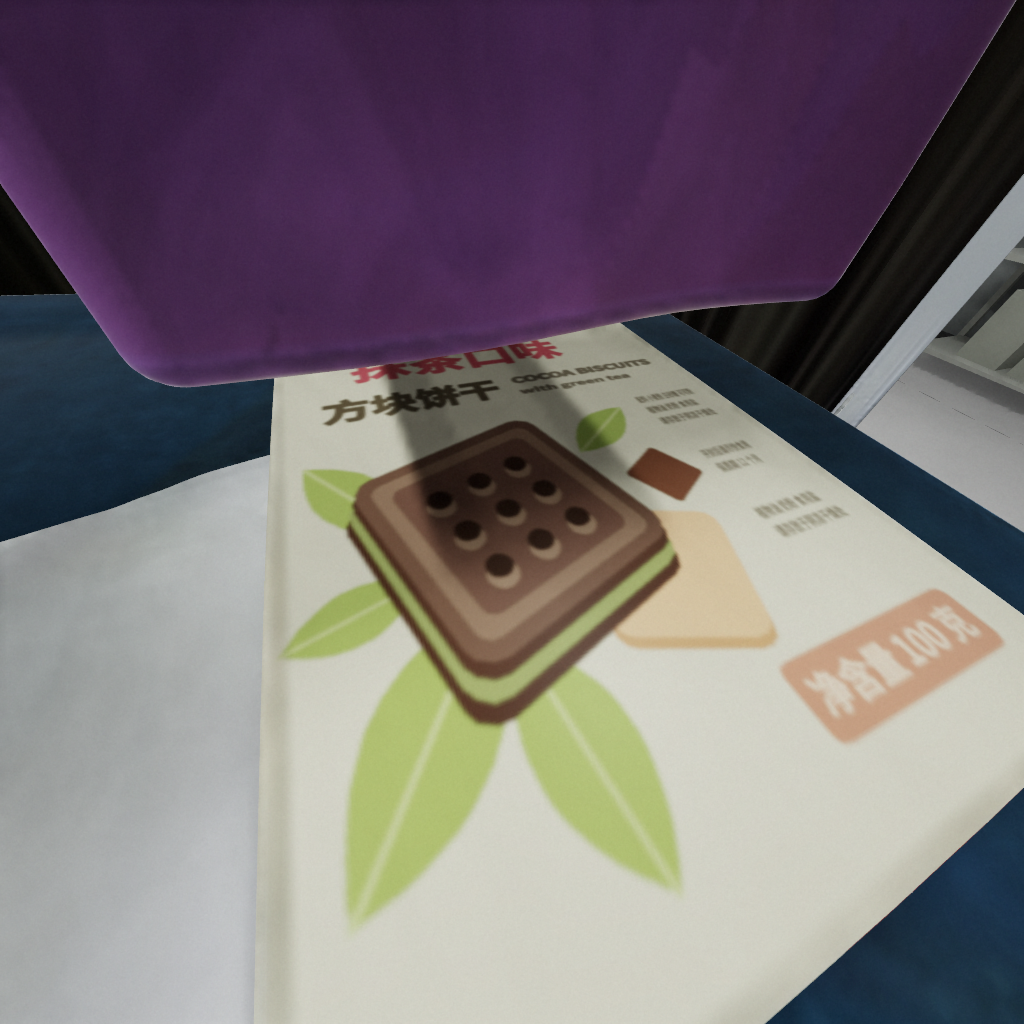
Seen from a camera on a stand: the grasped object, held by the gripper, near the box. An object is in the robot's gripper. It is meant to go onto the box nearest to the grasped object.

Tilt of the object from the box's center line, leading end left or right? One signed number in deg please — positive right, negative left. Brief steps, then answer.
Leading end at [473, 242]
20 mm back along its center line: [468, 29]
If it were straight, that would be at [472, 29]
The difference has a component of 4.9 px left
At about 8.94 px/mm, that's 4.9 / 8.94 = 0.5 mm
Its tail end leans asin(0.5 / 20) = 1° that way, so its leading end points right
Final answer: 1
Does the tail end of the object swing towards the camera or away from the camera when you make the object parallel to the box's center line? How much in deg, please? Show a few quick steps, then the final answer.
If it were straight, the object would be seen about 78° from end-on
It's seen about 78° from end-on
Its tail end leans 78 - 78 = 0°
Final answer: 0°
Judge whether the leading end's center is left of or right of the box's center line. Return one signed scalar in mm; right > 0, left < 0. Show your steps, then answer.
Leading end at [473, 242], box at [537, 422]
Gap along the axis ≈ 29.6 mm
Pushed straight on, it lands at [473, 412]
Its miss has a component of 64.2 px left
Scale that way ≈ 4.81 px/mm
Offset = 64.2 / 4.81 = 13.3 mm
Final answer: -13.3
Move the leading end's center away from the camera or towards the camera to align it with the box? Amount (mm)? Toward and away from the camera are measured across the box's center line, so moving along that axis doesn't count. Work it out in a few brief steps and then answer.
Leading end at [473, 242], box at [537, 422]
Gap along the axis ≈ 29.6 mm
Pushed straight on, it lands at [473, 412]
Its miss has a component of 5.5 px away from the camera
Scale that way ≈ 2.72 px/mm
Offset = 5.5 / 2.72 = 2.0 mm
Final answer: towards, 2.0 mm
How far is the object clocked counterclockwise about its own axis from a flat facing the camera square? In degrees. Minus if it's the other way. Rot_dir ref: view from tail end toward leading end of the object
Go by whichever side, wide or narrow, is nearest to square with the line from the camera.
17
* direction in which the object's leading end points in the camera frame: [-0.05, 0.68, 0.73]
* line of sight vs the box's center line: 56°
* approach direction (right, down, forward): [-0.07, 0.68, 0.73]
